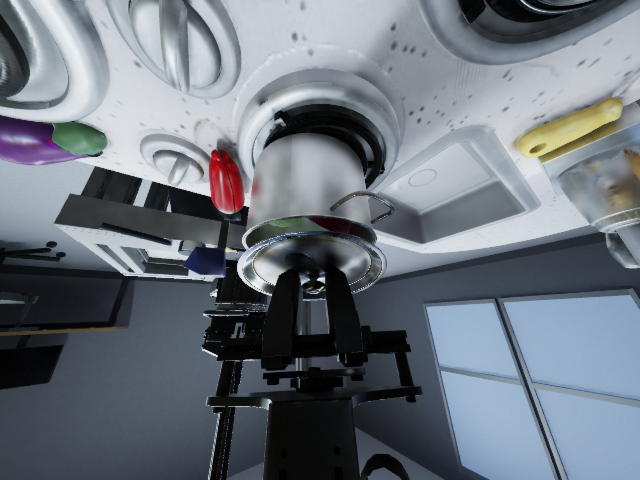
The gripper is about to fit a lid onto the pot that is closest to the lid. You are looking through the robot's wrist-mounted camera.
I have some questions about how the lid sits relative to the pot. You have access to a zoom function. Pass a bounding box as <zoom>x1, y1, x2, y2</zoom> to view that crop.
<zoom>160, 140, 390, 370</zoom>
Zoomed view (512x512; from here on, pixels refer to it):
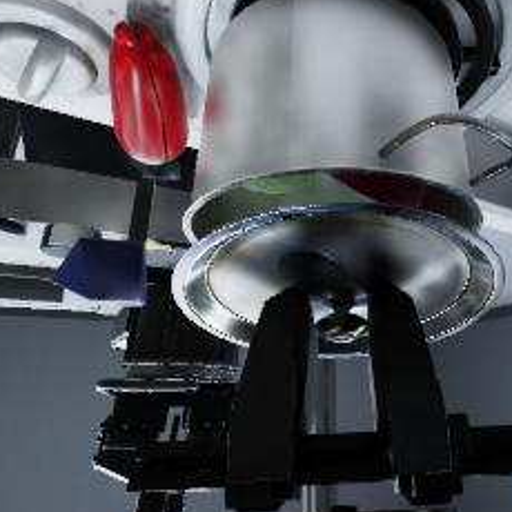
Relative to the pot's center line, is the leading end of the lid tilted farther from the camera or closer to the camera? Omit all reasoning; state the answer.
farther
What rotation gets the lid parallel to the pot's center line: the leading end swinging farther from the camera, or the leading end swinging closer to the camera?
closer
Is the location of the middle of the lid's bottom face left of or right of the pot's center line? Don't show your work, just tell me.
right
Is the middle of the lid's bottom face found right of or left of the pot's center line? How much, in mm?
1.5 mm right
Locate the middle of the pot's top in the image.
[335, 239]
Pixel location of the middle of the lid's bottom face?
[341, 286]
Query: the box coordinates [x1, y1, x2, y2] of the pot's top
[181, 169, 482, 275]
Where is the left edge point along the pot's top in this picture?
[189, 242]
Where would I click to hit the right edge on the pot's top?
[477, 236]
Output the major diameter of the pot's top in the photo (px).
301
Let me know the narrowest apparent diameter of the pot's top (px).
106
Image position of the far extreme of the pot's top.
[336, 275]
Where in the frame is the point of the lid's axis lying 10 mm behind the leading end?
[341, 316]
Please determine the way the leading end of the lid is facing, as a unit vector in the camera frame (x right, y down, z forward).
[-0.04, -0.81, 0.59]
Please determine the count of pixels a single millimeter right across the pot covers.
3.1
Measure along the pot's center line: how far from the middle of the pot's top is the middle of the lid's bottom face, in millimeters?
15.8 mm
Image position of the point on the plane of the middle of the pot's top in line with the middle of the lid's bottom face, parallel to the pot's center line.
[340, 239]
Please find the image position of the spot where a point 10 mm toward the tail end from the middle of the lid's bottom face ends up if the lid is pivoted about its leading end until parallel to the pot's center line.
[341, 319]
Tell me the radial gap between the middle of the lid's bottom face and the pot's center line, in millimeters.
1.5
